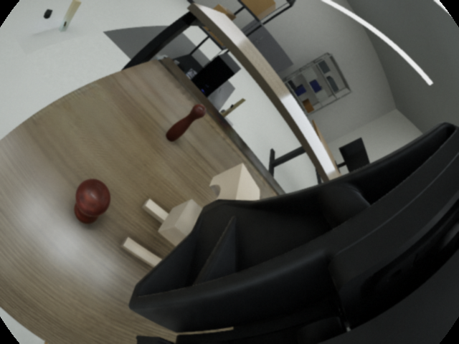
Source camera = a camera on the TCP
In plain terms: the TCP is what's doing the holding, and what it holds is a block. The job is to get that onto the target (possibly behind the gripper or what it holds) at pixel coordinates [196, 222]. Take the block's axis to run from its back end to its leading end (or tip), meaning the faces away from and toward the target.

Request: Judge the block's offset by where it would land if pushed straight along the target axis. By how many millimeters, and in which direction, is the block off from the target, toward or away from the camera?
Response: 2.2 mm away from the camera
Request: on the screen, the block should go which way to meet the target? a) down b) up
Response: a
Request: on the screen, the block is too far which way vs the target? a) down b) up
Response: b
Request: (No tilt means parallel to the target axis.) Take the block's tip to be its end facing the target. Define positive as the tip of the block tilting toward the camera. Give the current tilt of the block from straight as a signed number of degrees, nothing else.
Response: 12.4
